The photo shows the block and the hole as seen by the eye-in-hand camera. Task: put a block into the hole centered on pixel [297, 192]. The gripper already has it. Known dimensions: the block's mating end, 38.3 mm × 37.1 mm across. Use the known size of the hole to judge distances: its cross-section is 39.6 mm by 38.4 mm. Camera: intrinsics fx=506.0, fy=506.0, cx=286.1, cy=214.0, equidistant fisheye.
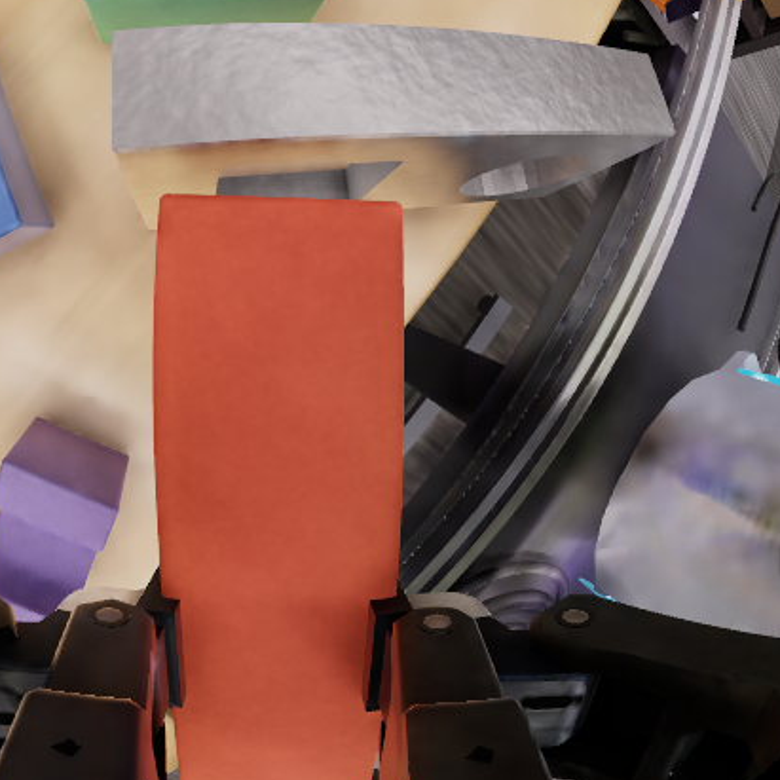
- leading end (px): (279, 220)
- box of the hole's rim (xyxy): [212, 160, 405, 218]
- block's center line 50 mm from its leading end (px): (273, 490)
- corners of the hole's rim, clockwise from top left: (217, 171), (405, 160), (351, 207), (212, 218)
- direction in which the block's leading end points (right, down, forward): [0.02, -0.98, 0.21]
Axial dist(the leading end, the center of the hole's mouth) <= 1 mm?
no
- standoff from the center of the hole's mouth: 10.7 mm
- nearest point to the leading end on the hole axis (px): (303, 237)
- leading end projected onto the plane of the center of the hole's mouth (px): (272, 164)
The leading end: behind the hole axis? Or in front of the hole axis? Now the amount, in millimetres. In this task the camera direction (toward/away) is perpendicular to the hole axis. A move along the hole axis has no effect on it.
in front, 23.0 mm
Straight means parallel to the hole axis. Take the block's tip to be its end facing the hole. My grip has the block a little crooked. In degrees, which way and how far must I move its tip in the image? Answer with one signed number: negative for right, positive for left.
8°
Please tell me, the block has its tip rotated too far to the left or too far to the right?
Too far to the right.
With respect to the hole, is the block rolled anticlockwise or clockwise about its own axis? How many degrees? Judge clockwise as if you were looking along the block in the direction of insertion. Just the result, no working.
anticlockwise, 8 deg
